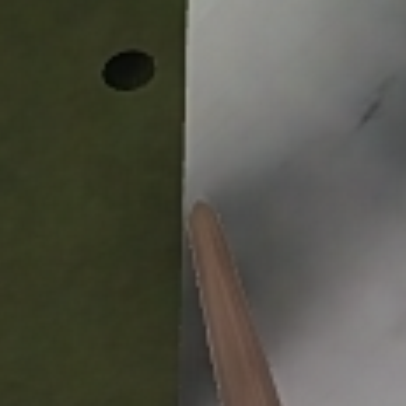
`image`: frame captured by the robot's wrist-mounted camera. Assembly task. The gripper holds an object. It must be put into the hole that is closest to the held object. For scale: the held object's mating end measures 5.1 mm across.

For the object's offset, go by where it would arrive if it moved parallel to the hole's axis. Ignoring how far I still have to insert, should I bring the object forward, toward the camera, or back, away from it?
I should bring it forward.

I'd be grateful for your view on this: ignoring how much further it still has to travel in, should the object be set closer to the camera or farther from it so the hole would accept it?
closer

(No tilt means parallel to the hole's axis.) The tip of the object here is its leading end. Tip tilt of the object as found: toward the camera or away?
As found, the tip is tilted 12° away from the camera.

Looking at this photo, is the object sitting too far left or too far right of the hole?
It's sitting too far right.

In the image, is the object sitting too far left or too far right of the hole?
Right
